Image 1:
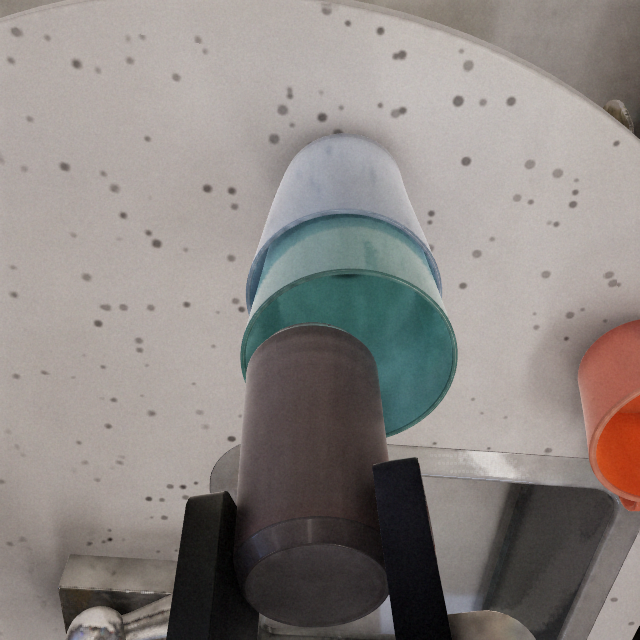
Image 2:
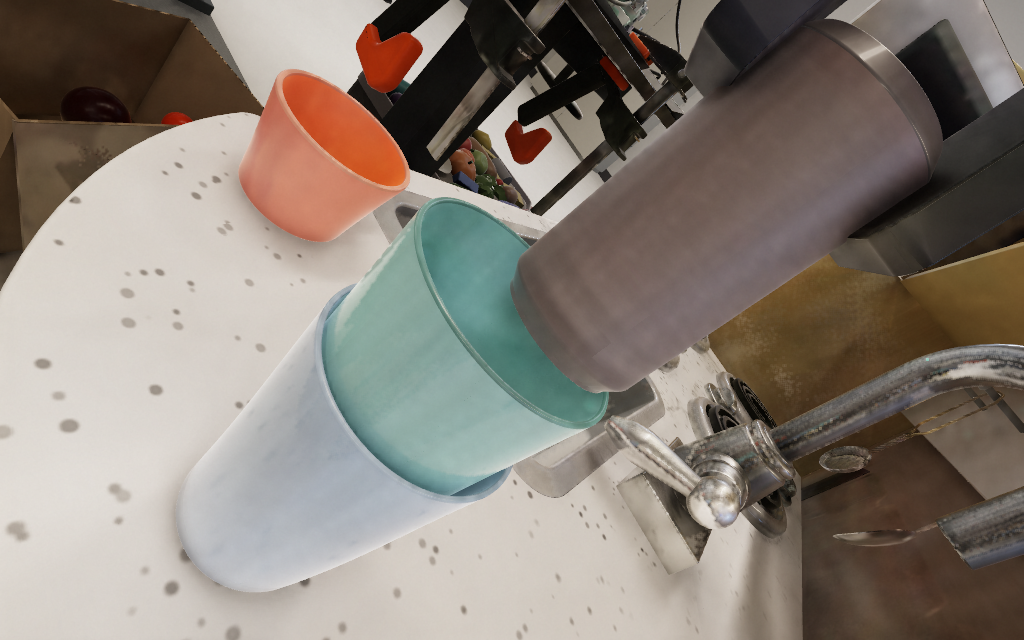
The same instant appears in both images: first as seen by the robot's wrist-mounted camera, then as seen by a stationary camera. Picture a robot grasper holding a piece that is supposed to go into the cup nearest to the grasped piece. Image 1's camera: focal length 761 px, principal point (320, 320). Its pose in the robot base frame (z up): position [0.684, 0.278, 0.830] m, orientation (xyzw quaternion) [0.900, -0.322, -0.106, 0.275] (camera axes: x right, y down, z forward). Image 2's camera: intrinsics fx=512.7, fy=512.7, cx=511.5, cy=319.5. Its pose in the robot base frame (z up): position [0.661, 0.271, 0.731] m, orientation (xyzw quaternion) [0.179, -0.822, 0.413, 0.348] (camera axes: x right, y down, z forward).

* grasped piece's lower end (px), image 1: (311, 365)
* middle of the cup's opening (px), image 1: (348, 362)
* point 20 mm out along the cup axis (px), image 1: (350, 423)
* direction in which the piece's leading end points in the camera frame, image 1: [-0.02, -0.62, 0.79]
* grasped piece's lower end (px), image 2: (558, 332)
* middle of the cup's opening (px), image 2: (522, 305)
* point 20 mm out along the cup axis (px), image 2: (612, 234)
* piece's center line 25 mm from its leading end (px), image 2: (684, 236)
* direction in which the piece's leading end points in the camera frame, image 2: [-0.73, 0.59, 0.35]
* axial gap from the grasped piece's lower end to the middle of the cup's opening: 3.6 mm
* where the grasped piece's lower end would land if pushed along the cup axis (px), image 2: (542, 344)
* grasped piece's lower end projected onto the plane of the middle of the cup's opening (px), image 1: (312, 355)
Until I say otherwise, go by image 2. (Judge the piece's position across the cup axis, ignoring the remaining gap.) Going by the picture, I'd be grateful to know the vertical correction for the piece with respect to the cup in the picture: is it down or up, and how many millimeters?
Up, 7.5 mm
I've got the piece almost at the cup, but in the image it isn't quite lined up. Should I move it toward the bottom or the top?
top
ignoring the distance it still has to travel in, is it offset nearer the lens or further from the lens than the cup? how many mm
nearer the lens, 3.3 mm
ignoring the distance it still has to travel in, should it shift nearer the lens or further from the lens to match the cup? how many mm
further from the lens, 3.3 mm
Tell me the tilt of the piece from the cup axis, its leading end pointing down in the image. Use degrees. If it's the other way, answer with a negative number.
1
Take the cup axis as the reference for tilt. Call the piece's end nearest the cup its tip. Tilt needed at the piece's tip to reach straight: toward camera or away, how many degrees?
Away, 4°
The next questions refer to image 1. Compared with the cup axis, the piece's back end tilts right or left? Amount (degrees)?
2 degrees right
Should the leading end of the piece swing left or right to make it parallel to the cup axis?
right
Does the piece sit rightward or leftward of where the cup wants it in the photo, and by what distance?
Leftward, 8.0 mm
